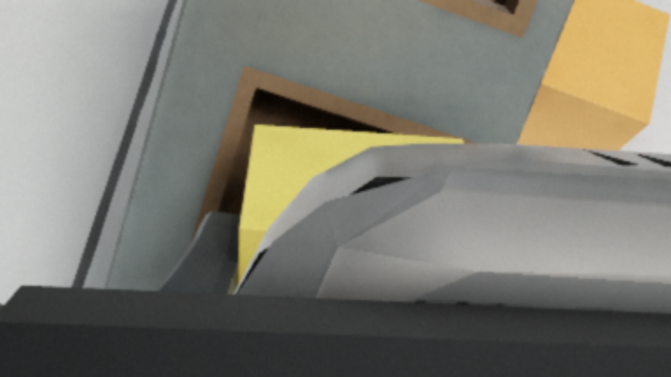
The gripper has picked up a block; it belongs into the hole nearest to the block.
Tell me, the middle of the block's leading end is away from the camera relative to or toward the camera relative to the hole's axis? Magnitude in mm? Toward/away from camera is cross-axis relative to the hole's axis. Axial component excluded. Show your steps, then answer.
Leading end at [352, 223], hole at [326, 218]
Gap along the axis ≈ 13.2 mm
Pushed straight in, it lands at [351, 201]
Its miss has a component of 16.6 px toward the camera
Scale that way ≈ 4.44 px/mm
Offset = 16.6 / 4.44 = 3.7 mm
Answer: toward, 3.7 mm
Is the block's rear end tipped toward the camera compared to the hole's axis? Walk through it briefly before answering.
If it were straight, the block would be seen about 21° from end-on
It's seen about 29° from end-on
Its rear end leans 29 - 21 = 8° away from the camera, so its leading end points toward the camera
Answer: no
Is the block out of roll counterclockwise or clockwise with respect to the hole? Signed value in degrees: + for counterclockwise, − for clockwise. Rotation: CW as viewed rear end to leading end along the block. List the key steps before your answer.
Across its leading end, its midline runs from [251, 217] to [450, 228]
Matched to the hole, that would run from [255, 195] to [444, 249]
So it's rolled about 14° counterclockwise
Answer: 14
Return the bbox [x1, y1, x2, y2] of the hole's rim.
[196, 87, 460, 335]
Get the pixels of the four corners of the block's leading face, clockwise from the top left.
[254, 123], [463, 138], [439, 311], [249, 302]
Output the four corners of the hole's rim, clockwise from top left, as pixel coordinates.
[255, 87], [460, 154], [390, 335], [196, 280]
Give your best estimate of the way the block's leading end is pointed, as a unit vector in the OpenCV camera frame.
[-0.09, -0.51, 0.86]
